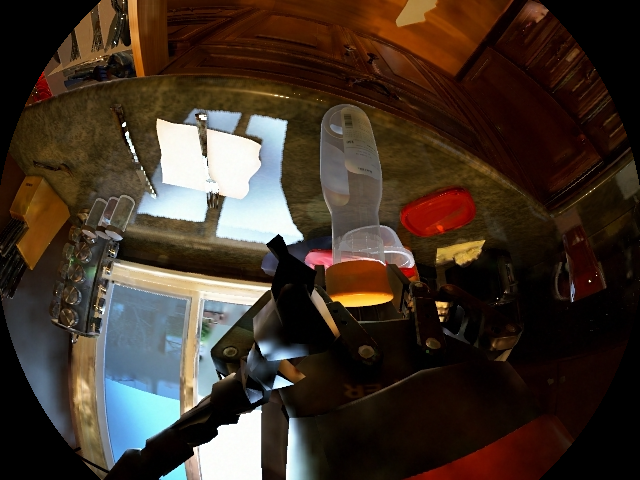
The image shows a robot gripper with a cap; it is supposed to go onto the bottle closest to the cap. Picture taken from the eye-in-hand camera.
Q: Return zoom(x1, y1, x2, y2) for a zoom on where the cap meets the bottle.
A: zoom(300, 230, 420, 350)
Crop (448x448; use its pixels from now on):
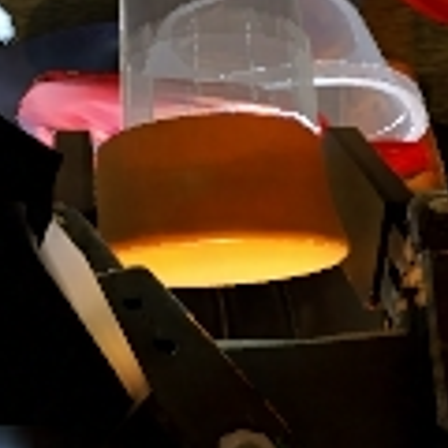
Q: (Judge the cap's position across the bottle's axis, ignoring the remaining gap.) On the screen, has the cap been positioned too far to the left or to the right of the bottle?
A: It has been positioned too far to the left.
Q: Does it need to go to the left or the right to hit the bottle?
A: right
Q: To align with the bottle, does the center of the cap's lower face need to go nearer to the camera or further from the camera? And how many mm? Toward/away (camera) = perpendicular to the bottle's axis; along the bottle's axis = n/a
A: Unclear from this view: somewhere between 5 mm nearer and 6 mm further. A closer look or another angle would help.
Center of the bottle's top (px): (220, 141)
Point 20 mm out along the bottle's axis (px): (225, 236)
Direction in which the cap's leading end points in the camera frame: [0.00, -0.90, 0.43]
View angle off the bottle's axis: 72 degrees
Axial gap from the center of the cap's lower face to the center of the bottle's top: 3 mm
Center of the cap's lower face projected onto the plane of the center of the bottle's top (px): (207, 137)
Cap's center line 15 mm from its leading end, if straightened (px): (211, 224)
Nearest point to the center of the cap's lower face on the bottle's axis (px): (221, 154)
